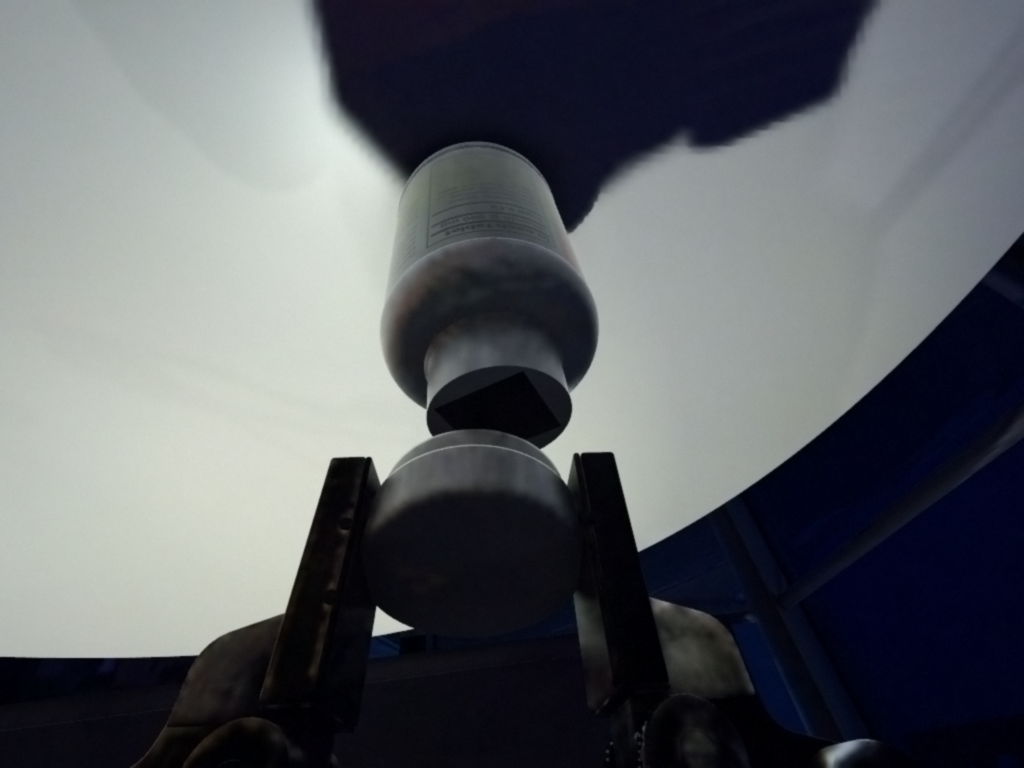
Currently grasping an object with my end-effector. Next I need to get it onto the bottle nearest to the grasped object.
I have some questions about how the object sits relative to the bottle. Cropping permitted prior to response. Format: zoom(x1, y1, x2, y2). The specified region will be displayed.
zoom(260, 240, 660, 640)
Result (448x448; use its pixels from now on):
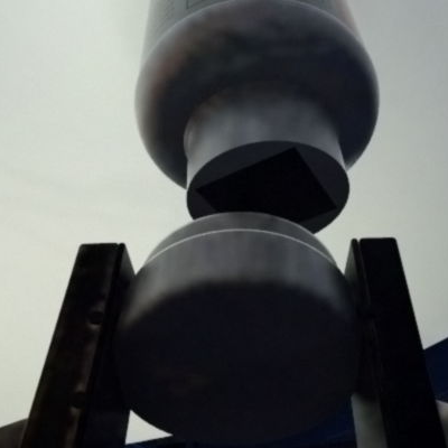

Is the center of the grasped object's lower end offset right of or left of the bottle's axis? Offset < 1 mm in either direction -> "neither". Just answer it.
left

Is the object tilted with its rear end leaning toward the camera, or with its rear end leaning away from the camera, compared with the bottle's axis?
toward

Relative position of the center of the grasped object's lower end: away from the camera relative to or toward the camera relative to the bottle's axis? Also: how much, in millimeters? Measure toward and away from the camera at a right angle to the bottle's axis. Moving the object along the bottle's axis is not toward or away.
away, 6.3 mm

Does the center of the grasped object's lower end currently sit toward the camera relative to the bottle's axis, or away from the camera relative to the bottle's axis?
away

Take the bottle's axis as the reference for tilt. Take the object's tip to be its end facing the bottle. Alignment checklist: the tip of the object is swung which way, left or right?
right

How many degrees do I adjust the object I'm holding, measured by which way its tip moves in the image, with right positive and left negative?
-3°
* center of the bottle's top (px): x=269, y=199
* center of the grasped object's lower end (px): x=241, y=292
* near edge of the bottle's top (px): x=266, y=140
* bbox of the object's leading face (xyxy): [139, 211, 339, 358]
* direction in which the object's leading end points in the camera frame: [-0.06, -0.51, 0.86]

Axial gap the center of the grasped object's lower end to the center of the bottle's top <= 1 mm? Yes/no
no
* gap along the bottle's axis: 16.0 mm
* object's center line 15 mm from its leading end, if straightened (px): x=245, y=375
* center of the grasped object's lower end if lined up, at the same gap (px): x=277, y=270
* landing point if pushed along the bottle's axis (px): x=237, y=222
